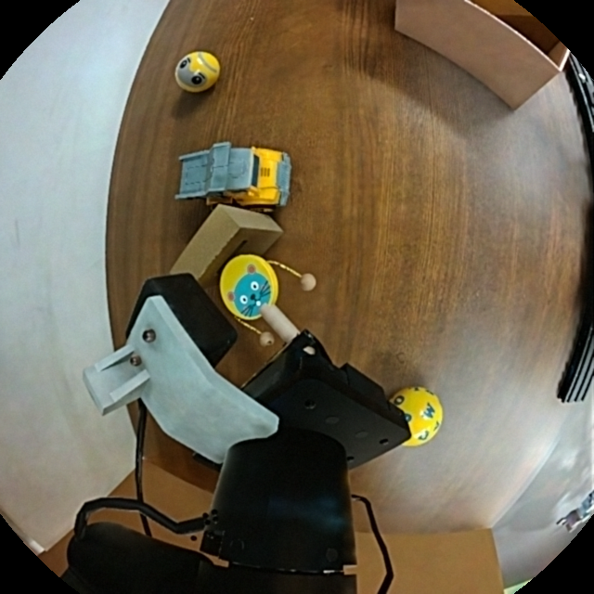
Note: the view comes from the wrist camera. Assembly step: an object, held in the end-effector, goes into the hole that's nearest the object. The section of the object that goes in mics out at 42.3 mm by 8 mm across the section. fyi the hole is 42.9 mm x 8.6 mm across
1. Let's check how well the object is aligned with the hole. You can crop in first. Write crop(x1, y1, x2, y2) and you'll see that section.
crop(180, 210, 340, 370)
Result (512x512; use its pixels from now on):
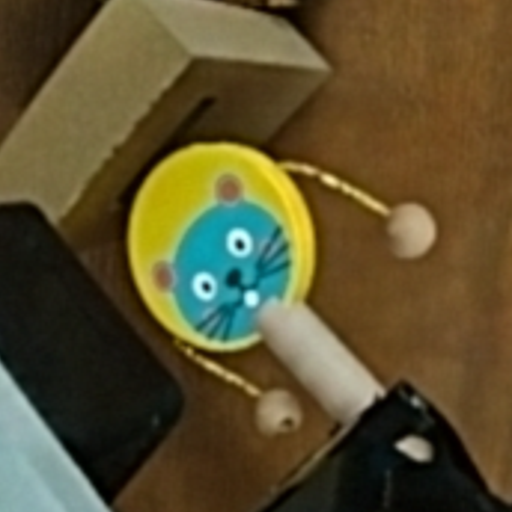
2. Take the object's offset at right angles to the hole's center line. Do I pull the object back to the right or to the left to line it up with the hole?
right
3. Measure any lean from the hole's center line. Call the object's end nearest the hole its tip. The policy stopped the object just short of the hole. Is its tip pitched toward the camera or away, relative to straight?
Its tip is pitched away from the camera.
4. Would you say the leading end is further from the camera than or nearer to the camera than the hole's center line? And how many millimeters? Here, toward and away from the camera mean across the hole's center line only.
Hard to tell from this view: probably between 11.0 mm nearer and 1.0 mm further. I'd look again from closer, or from another side.
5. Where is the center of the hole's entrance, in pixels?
(160, 155)
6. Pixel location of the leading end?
(154, 178)
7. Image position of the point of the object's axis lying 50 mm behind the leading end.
(280, 317)
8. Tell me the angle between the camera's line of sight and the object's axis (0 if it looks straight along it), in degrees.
65°
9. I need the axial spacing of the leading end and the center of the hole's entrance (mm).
4.5 mm
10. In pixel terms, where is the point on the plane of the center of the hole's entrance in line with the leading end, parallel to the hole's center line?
(144, 165)
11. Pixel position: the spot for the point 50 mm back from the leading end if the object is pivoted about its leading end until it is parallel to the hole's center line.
(281, 322)
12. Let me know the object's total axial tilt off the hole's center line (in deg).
8°
